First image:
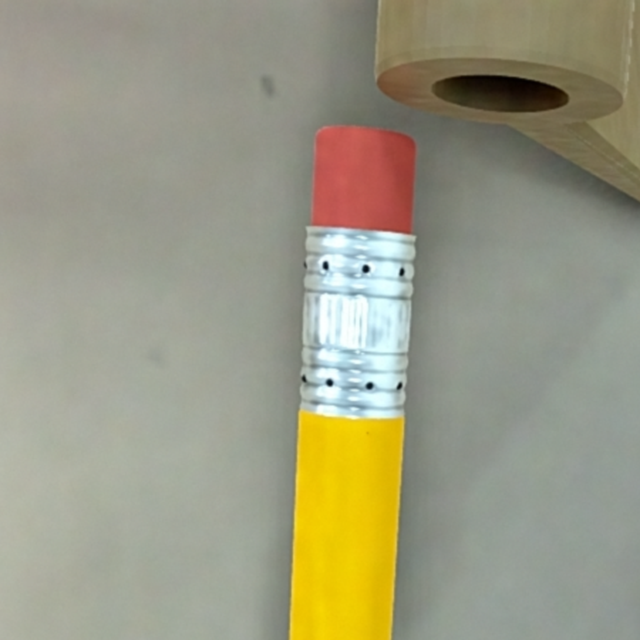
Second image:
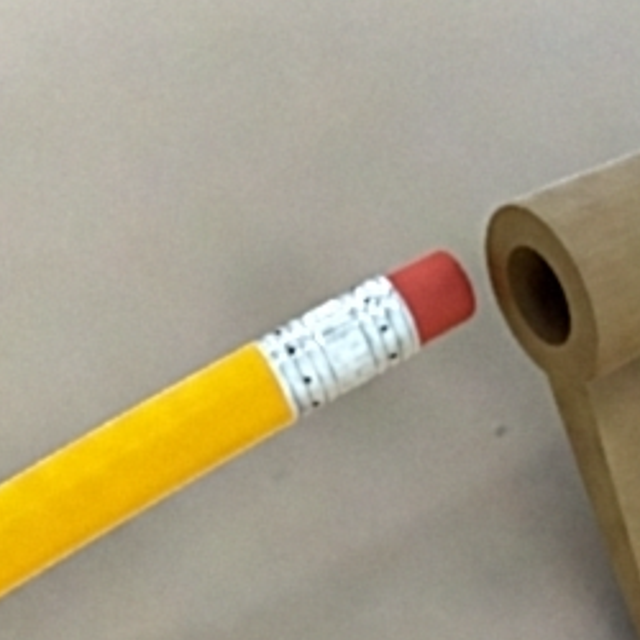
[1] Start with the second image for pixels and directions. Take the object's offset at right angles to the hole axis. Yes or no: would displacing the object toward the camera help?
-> Yes

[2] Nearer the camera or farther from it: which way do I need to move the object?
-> Nearer the camera.

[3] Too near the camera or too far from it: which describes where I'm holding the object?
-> Too far from it.

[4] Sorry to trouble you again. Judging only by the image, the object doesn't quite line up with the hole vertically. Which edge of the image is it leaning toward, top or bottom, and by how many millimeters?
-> Top, 4 mm

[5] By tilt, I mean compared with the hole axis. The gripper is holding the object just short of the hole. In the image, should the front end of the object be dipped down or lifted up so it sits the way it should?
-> down

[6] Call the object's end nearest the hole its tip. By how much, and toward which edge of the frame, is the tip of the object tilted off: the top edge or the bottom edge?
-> 3.7° toward the top edge

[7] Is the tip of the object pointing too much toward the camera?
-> Yes
